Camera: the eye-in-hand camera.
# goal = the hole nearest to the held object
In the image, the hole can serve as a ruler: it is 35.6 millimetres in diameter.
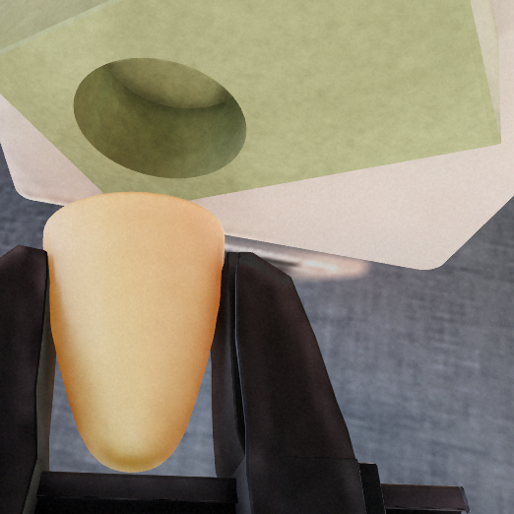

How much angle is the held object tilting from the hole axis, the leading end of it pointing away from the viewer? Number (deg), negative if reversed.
-2

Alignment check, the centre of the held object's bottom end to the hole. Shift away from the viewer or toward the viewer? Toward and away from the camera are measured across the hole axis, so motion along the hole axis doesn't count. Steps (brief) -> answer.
Leading end at (133, 234), hole at (157, 125)
Gap along the axis ≈ 23.5 mm
Pushed straight in, it lands at (157, 138)
Its miss has a component of 12.7 px away from the viewer
Scale that way ≈ 3.11 px/mm
Offset = 12.7 / 3.11 = 4.1 mm
=> toward

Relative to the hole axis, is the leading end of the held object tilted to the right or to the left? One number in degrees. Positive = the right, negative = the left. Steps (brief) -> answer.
Leading end at (133, 234)
30 mm back along its center line: (131, 387)
If it were straight, that would be at (96, 381)
The difference has a component of 35.8 px to the right
At about 5.7 px/mm, that's 35.8 / 5.7 = 6.3 mm
Its tail end leans asin(6.3 / 30) = 12° that way, so its leading end points to the left
=> -12

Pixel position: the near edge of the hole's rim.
(173, 61)

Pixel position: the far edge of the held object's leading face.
(123, 269)

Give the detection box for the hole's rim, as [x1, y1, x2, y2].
[73, 58, 246, 178]

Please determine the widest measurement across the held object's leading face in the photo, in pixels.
180 px

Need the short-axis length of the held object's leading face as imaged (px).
81 px

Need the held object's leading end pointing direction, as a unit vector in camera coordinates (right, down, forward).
[0.02, -0.93, 0.36]

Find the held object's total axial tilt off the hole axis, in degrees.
12°

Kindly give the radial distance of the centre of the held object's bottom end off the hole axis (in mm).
4.2 mm
